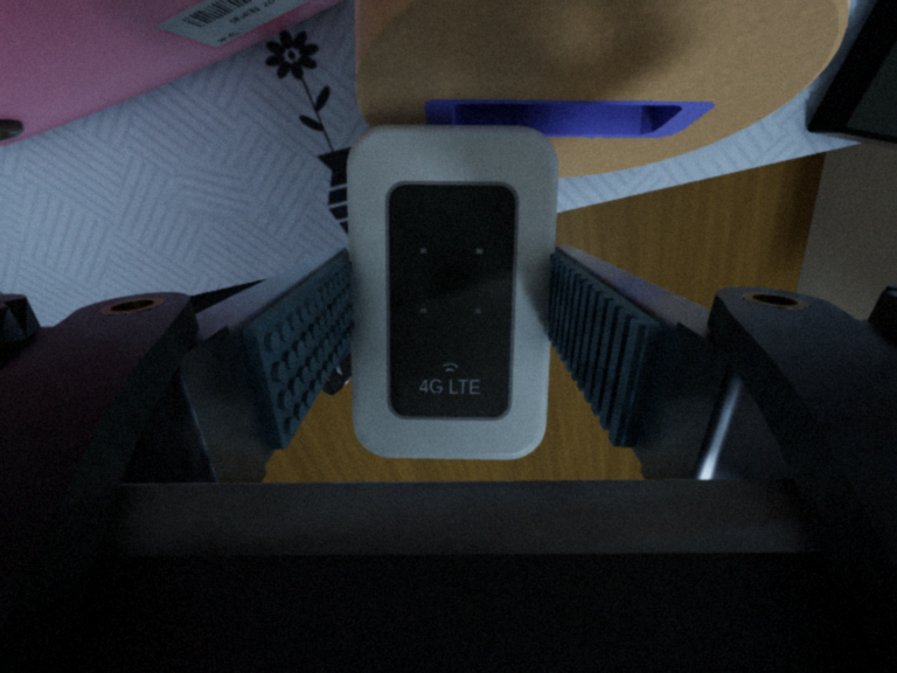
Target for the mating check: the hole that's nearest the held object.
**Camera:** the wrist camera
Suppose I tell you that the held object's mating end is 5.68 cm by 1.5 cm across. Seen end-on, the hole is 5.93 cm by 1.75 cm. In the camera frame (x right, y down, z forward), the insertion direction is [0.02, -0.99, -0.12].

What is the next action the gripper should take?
Move the held object 28.9 mm right and 4.2 mm away from the camera. Then slide it straight in.
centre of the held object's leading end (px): (453, 132)
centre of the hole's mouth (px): (559, 120)
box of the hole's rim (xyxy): [451, 103, 680, 134]
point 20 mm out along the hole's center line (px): (555, 195)
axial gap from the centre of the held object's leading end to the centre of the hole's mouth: 3.8 mm
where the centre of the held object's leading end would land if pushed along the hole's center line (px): (453, 118)
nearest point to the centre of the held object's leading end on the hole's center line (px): (558, 134)
